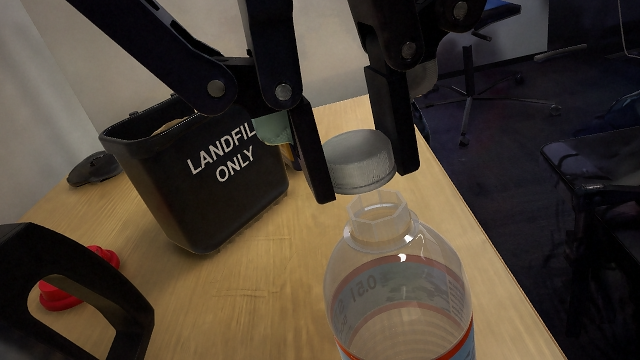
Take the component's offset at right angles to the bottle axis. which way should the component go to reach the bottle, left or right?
right

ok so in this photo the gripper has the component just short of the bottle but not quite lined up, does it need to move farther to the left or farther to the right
farther to the right

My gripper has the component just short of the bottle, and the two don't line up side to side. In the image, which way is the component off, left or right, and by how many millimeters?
Left, 3.7 mm

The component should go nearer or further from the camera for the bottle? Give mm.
Nearer, 4.8 mm.

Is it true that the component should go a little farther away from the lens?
No

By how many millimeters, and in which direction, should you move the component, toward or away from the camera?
4.8 mm toward the camera
